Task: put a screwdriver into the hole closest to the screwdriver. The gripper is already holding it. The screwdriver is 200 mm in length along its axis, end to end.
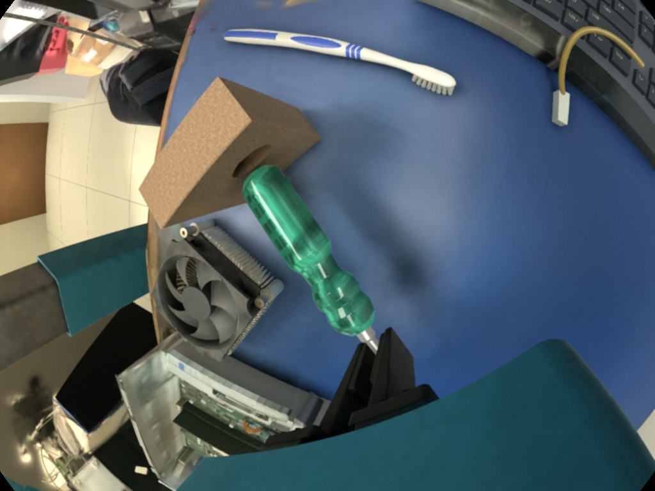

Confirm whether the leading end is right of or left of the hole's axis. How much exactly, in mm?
2.6 mm left

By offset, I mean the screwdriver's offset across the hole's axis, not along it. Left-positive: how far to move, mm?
-2.6 mm

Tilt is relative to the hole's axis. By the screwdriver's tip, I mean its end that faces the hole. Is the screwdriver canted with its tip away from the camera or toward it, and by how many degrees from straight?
Tip away from the camera, 4°

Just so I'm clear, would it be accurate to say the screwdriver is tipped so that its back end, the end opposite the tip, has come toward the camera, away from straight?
Yes

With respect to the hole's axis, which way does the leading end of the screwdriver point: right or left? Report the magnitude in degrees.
1° right

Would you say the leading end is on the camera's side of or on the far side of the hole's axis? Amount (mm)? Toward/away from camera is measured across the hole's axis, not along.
9.1 mm to the far side
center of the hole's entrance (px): [251, 161]
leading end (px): [255, 175]
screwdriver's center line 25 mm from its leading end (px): [282, 212]
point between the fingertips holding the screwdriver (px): [385, 351]
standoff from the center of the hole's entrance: 4.7 mm
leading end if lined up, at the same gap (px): [257, 168]
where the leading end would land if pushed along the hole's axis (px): [251, 168]
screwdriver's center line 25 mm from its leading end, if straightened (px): [282, 213]
